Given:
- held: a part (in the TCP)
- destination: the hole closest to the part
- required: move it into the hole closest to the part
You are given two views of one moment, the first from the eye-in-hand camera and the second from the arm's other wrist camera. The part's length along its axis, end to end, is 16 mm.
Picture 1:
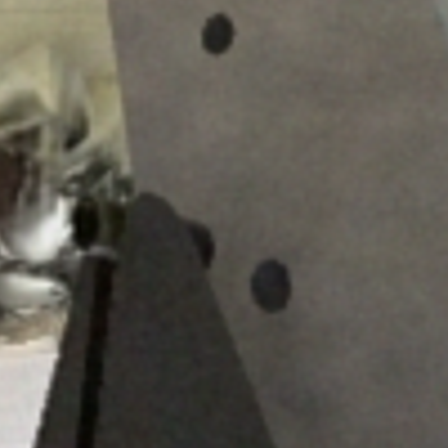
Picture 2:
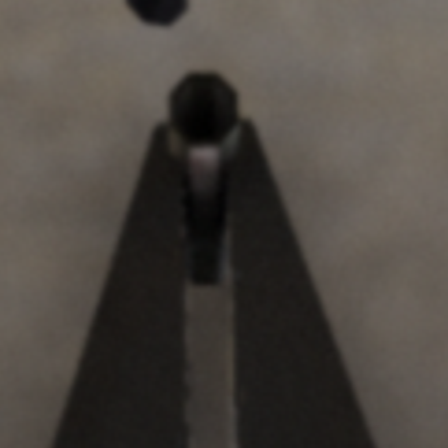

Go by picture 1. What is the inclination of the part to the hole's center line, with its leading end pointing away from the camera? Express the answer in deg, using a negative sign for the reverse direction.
-7.3

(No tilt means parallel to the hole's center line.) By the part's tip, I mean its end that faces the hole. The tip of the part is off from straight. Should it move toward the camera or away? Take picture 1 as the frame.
away

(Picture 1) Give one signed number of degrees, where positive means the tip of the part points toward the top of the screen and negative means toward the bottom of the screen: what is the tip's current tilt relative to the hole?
9.6

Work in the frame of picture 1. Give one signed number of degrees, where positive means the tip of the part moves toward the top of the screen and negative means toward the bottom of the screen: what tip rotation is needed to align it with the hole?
-9.6
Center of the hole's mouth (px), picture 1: (270,285)
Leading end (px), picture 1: (198,247)
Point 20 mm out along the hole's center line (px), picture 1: (180,238)
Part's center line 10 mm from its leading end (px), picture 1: (132,232)
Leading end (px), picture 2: (205,248)
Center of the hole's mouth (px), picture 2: (155,377)
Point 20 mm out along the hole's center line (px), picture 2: (214,218)
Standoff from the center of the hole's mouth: 16.6 mm
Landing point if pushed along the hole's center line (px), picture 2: (157,377)
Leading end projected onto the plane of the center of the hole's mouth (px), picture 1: (271,285)
